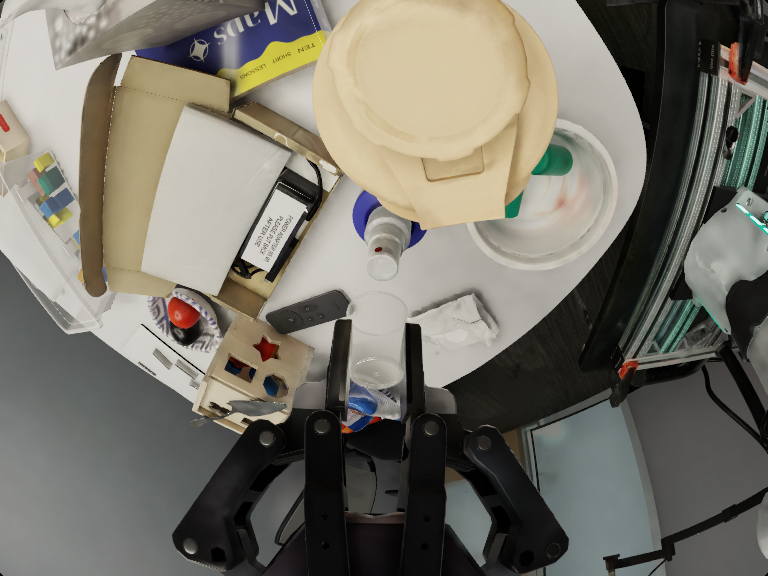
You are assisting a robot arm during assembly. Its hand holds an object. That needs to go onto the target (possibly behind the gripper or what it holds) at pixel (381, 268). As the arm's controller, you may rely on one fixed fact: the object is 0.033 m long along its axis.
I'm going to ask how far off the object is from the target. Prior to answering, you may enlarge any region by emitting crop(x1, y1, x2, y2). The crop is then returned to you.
crop(290, 230, 480, 420)
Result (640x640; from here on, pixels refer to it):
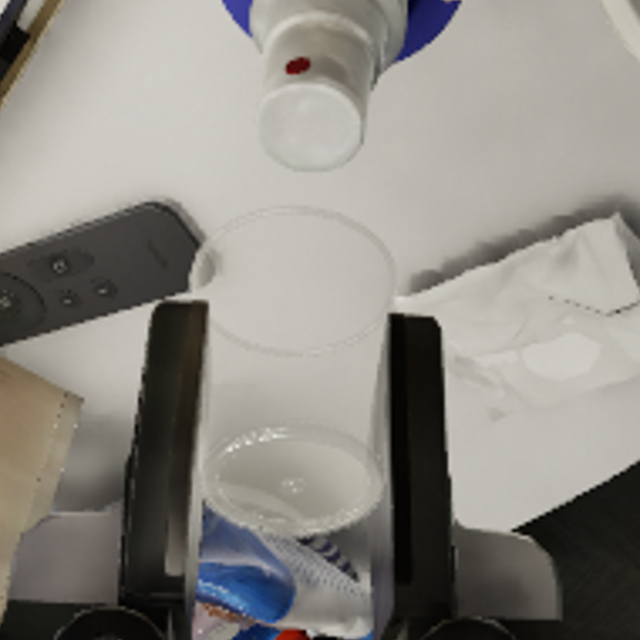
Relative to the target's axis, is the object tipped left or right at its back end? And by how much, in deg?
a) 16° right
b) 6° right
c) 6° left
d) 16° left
b
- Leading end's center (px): (294, 283)
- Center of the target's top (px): (308, 130)
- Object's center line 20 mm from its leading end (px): (293, 399)
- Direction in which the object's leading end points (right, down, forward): [-0.01, -0.64, 0.77]
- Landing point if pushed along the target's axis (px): (319, 133)
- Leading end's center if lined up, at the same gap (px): (281, 280)
